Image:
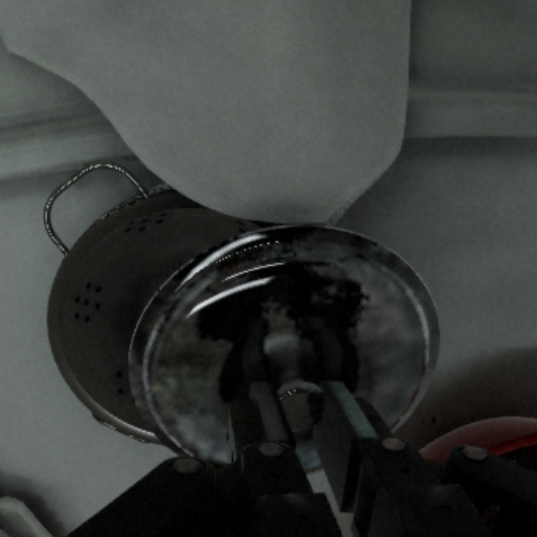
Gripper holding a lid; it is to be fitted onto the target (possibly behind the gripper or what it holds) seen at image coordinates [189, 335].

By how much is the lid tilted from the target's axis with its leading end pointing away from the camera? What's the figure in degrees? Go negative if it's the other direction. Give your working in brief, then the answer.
If it were straight, the lid would be seen about 33° from end-on
It's seen about 39° from end-on
Its tail end leans 39 - 33 = 6° away from the camera, so its leading end points toward the camera
So: -6
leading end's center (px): [289, 371]
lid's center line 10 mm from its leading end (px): [294, 392]
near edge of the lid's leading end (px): [283, 224]
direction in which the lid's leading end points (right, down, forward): [-0.02, -0.54, 0.84]
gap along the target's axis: 26.4 mm
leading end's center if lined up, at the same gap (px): [187, 376]
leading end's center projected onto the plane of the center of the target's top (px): [279, 330]
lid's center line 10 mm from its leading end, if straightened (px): [293, 389]
